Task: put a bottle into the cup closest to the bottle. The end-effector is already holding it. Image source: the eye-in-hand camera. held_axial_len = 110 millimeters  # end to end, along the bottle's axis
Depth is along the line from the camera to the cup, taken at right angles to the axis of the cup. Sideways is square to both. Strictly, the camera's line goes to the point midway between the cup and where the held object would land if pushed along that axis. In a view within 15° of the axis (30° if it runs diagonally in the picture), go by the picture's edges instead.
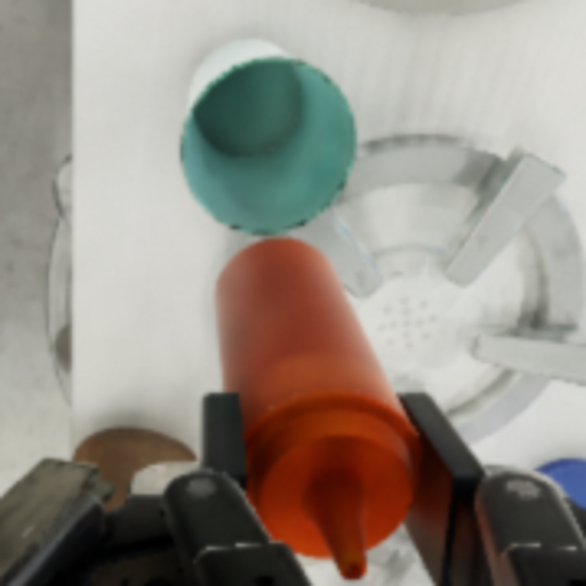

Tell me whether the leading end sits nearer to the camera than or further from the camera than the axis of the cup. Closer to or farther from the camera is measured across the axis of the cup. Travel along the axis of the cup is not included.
further
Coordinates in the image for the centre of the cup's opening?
[268, 150]
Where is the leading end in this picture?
[275, 295]
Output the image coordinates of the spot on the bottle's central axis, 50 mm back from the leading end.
[301, 386]
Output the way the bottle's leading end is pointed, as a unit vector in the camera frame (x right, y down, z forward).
[0.02, -0.49, 0.87]
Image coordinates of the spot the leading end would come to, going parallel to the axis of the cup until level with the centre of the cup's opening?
[268, 270]
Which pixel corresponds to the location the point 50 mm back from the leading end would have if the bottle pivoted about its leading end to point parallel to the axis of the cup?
[302, 388]
